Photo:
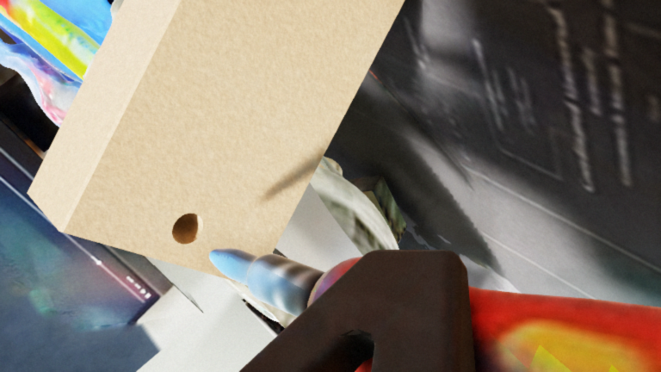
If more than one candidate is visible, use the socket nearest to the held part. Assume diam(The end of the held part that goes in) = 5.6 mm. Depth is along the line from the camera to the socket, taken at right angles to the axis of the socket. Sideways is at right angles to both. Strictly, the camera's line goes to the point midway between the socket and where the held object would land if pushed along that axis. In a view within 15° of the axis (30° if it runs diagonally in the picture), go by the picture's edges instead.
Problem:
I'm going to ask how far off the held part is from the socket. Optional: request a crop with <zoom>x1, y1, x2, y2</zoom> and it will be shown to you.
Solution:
<zoom>100, 162, 310, 372</zoom>
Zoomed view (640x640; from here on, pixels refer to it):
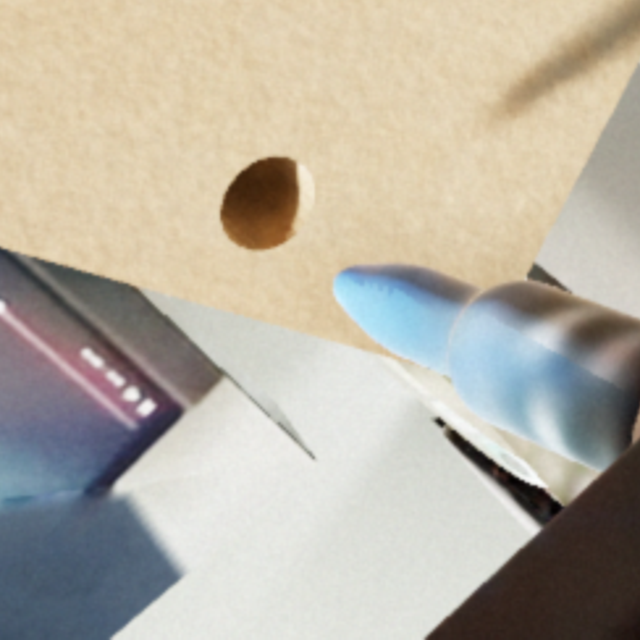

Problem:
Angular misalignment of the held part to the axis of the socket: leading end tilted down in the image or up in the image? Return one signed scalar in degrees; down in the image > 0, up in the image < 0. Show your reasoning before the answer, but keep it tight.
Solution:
Leading end at (342, 282)
20 mm back along its center line: (554, 368)
If it were straight, that would be at (521, 437)
The difference has a component of 74.1 px up in the image
At about 18.43 px/mm, that's 74.1 / 18.43 = 4.0 mm
Its rear end leans asin(4.0 / 20) = 12° that way, so its leading end points down in the image
=> 12

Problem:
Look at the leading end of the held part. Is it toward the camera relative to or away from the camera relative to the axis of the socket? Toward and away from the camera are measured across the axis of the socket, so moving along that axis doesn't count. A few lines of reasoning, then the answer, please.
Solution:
Leading end at (342, 282), socket at (268, 203)
Gap along the axis ≈ 5.8 mm
Pushed straight in, it lands at (298, 243)
Its miss has a component of 48.8 px away from the camera
Scale that way ≈ 12.61 px/mm
Offset = 48.8 / 12.61 = 3.9 mm
=> Away

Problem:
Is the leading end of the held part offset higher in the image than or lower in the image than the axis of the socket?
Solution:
Lower
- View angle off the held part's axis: 39°
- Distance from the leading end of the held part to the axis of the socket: 3.9 mm
